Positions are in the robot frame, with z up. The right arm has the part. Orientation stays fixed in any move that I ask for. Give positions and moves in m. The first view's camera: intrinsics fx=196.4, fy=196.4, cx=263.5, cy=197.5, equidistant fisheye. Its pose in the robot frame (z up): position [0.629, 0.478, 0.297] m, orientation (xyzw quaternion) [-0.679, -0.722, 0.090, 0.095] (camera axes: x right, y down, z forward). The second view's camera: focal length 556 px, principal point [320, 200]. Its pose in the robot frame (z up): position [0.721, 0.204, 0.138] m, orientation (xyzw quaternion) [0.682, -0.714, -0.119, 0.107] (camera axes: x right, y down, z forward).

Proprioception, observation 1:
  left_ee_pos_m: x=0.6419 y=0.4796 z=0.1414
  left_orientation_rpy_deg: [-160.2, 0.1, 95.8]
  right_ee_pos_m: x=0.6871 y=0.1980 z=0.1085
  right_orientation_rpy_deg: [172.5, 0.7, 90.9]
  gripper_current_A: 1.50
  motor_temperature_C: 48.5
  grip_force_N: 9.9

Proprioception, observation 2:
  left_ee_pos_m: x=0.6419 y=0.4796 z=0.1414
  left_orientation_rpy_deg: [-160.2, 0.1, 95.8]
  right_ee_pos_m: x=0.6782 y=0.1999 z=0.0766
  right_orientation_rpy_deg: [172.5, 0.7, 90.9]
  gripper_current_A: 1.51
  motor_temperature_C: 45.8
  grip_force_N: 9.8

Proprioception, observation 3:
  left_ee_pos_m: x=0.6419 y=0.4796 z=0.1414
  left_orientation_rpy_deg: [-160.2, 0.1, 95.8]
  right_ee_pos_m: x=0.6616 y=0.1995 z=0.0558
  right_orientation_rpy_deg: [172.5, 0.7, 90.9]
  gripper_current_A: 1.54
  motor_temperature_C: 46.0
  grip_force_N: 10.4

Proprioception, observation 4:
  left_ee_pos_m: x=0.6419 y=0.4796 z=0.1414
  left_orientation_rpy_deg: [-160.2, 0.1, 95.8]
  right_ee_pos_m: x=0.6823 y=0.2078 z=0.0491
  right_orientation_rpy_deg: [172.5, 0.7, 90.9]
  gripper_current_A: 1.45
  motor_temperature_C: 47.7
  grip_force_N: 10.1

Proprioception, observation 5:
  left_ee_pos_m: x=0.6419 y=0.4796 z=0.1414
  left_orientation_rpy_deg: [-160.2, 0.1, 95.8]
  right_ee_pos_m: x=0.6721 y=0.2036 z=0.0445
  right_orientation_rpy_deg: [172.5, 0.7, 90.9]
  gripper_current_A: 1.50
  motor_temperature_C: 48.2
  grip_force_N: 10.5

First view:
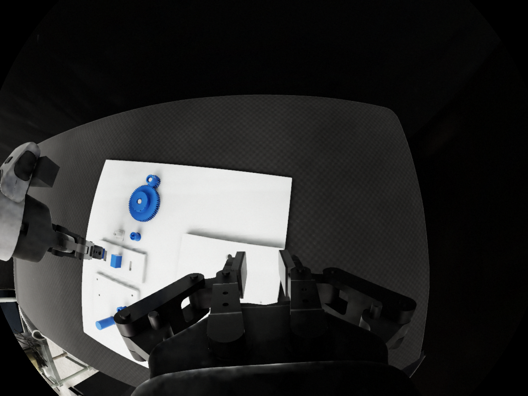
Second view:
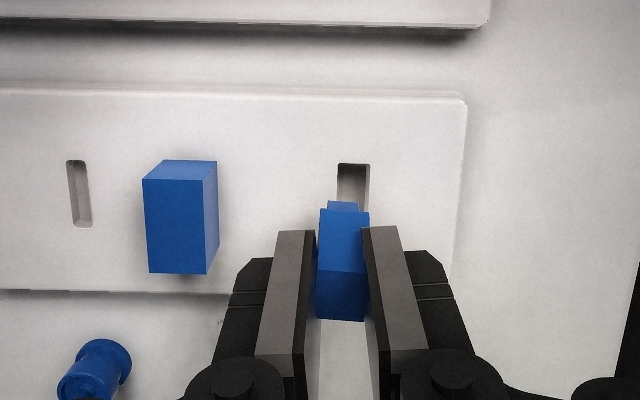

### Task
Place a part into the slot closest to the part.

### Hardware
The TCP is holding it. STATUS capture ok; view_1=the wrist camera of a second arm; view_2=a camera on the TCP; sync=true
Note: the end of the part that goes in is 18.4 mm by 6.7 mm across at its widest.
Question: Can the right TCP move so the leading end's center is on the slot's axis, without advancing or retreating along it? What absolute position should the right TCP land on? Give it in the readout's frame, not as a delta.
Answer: x=0.6773 y=0.2000 z=0.0445

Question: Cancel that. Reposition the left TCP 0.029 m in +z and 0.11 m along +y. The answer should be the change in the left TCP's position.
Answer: x=0.0000 y=0.1100 z=0.0290
